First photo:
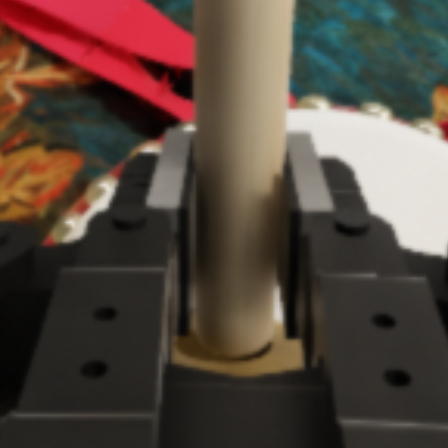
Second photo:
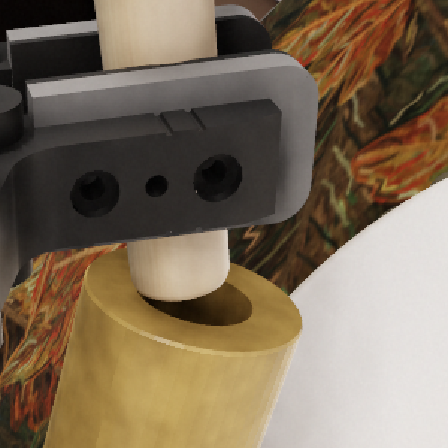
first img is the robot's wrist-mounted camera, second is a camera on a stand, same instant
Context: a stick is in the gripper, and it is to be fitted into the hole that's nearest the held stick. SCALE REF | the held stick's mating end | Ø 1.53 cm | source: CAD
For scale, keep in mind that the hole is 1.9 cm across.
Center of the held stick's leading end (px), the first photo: [233, 332]
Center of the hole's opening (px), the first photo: [223, 343]
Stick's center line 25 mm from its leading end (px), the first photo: [237, 218]
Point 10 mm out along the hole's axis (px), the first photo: [223, 291]
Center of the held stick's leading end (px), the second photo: [180, 279]
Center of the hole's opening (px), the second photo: [193, 295]
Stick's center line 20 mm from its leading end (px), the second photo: [169, 159]
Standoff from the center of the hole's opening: 3.5 mm
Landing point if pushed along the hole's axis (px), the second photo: [174, 299]
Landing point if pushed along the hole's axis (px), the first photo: [233, 350]

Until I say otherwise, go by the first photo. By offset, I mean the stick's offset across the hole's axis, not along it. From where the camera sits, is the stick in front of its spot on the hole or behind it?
in front

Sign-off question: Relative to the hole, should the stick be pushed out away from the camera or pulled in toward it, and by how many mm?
Out away from the camera, 3.6 mm

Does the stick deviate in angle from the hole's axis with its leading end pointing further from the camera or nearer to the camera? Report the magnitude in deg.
Further, 20°

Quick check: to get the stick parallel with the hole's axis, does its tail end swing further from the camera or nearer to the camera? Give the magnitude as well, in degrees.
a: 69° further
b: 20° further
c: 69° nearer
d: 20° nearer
b

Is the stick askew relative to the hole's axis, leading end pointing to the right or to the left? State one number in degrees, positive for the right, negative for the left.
-1

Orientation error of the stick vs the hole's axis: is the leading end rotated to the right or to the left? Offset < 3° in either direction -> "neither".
neither

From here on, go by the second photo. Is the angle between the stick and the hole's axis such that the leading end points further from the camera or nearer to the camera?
Further
